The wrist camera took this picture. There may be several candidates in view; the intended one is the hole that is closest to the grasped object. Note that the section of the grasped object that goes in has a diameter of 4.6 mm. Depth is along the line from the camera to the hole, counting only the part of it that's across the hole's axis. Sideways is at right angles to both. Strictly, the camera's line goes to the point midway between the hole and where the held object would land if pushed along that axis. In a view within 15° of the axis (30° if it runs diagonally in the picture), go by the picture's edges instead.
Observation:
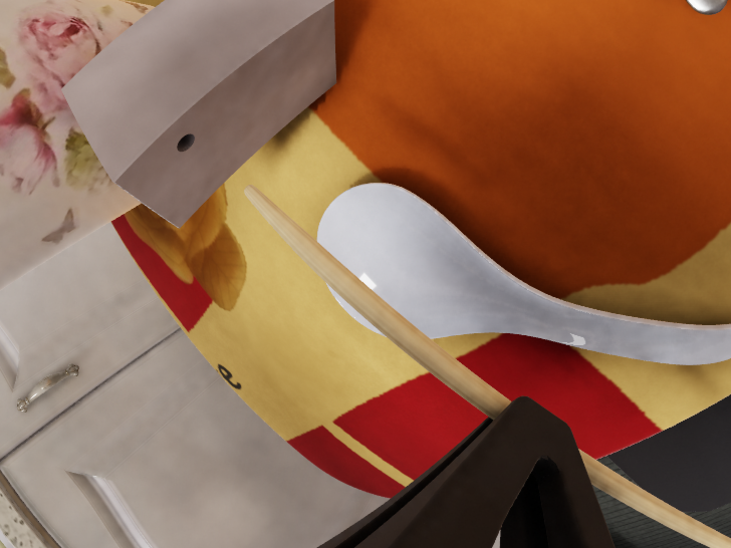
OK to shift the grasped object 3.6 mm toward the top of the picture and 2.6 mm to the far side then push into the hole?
Not yet. That move goes the wrong way. Move the grasped object 3.6 mm toward the bottom of the picture and 2.6 mm to the far side. Then push it straight in.
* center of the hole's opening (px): (185, 142)
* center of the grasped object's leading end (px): (247, 188)
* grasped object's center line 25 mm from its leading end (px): (330, 270)
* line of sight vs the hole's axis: 54 degrees
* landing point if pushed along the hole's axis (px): (192, 127)
